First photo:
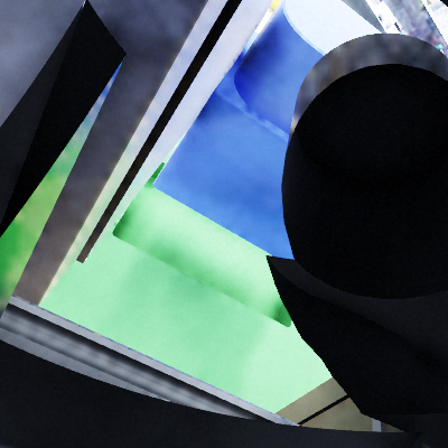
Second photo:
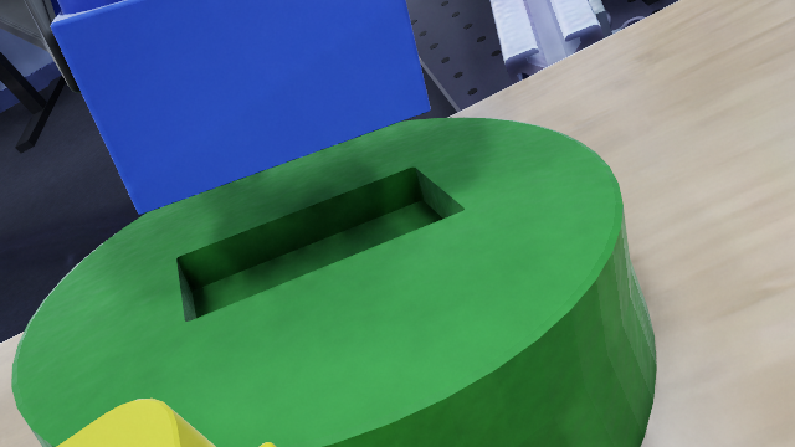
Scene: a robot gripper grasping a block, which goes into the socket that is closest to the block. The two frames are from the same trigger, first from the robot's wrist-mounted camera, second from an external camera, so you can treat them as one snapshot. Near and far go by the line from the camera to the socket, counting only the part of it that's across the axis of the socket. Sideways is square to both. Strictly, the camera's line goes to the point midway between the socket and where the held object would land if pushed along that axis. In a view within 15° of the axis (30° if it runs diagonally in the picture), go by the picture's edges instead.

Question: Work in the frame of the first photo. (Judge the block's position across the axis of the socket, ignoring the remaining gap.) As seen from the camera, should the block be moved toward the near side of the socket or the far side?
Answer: near
